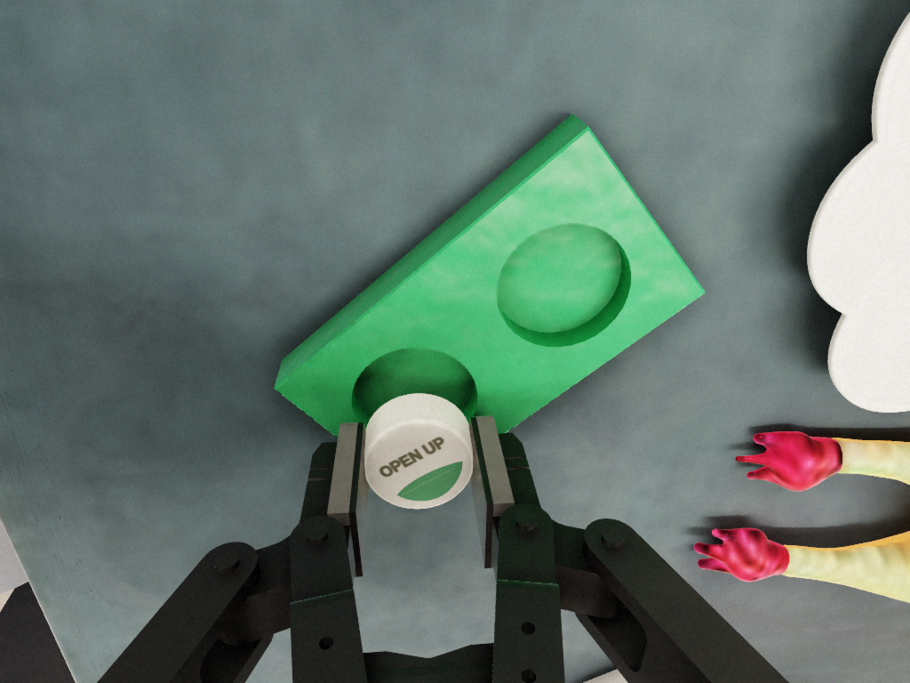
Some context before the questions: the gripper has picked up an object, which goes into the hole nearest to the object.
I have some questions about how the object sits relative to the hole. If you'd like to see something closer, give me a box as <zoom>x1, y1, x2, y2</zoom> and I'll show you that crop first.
<zoom>290, 310, 570, 590</zoom>
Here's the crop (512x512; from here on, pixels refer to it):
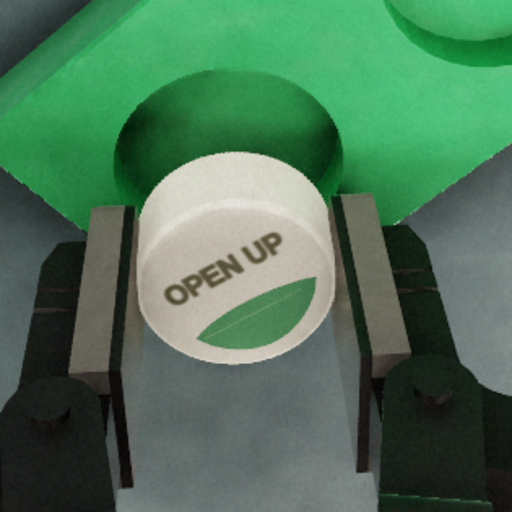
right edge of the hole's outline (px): (343, 160)
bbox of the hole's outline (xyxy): [113, 68, 343, 256]
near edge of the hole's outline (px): (224, 68)
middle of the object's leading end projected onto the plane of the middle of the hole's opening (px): (234, 222)
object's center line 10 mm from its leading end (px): (236, 272)
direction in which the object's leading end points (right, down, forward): [-0.08, -0.44, 0.89]
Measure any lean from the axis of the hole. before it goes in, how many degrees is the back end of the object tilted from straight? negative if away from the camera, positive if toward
+4°
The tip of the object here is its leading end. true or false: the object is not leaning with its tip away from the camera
false
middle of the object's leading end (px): (234, 234)
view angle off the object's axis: 35 deg
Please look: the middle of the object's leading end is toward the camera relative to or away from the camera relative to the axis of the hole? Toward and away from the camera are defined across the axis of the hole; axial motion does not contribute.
away
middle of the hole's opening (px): (229, 166)
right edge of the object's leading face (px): (331, 229)
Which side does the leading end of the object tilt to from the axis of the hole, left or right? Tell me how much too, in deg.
0 deg
